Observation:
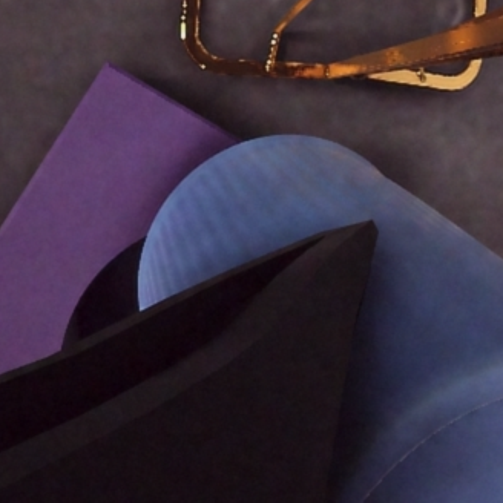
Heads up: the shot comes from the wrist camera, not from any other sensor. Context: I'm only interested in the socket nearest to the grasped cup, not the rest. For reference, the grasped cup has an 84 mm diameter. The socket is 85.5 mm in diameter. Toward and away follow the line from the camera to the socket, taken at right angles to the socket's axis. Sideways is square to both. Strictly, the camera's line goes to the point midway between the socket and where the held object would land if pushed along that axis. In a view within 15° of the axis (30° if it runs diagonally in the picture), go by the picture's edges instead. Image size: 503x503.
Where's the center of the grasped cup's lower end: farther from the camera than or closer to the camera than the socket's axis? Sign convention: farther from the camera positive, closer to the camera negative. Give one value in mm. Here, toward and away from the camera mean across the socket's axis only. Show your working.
Leading end at [285, 274], socket at [210, 354]
Gap along the axis ≈ 11.6 mm
Pushed straight in, it lands at [276, 263]
Its miss has a component of 48.0 px closer to the camera
Scale that way ≈ 2.99 px/mm
Offset = 48.0 / 2.99 = 16.1 mm
=> -16.1
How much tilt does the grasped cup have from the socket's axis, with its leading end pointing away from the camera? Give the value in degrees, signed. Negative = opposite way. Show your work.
If it were straight, the grasped cup would be seen about 23° from end-on
It's seen about 23° from end-on
Its tail end leans 23 - 23 = 0°
=> 0
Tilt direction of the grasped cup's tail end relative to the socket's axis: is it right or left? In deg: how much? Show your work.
Leading end at [285, 274]
50 mm back along its center line: [339, 353]
If it were straight, that would be at [346, 348]
The difference has a component of 8.6 px left
At about 4.84 px/mm, that's 8.6 / 4.84 = 1.8 mm
Its tail end leans asin(1.8 / 50) = 2° that way, so its leading end points right
=> left, 2 degrees
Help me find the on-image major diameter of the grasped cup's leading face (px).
287 px
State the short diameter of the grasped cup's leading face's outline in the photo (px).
262 px
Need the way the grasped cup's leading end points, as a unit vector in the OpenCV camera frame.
[-0.26, -0.07, 0.96]
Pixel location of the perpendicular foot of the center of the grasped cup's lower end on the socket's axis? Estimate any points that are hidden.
[214, 372]
